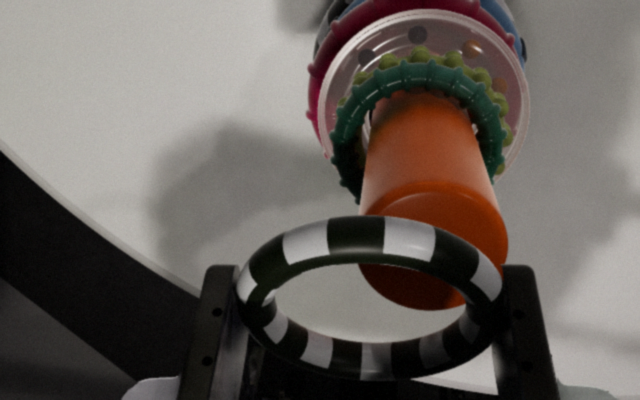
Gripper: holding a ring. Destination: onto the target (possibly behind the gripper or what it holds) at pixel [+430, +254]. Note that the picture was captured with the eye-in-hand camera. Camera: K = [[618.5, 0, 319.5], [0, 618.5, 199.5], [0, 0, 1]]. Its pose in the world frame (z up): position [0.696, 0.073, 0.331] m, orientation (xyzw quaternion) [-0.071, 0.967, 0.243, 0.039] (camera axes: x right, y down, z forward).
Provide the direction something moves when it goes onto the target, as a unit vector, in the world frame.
[0.00, 0.00, -1.00]

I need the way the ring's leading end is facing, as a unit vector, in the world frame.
[0.07, -0.36, -0.93]

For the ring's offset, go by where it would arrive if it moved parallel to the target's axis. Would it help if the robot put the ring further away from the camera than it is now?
Yes

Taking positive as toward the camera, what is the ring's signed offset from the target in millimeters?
+5 mm

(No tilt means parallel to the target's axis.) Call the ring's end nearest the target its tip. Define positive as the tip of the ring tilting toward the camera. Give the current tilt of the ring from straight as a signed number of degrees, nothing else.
21

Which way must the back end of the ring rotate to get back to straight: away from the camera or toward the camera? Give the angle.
Toward the camera, 21°

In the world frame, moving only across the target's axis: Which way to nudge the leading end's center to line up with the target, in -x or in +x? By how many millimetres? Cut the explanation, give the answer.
16 mm -x
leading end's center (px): (369, 290)
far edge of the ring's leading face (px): (374, 350)
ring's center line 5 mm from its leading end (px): (369, 309)
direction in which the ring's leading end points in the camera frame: [0.08, -0.75, 0.65]
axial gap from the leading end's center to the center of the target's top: 23 mm
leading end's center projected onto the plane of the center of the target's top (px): (373, 238)
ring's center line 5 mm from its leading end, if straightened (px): (368, 303)
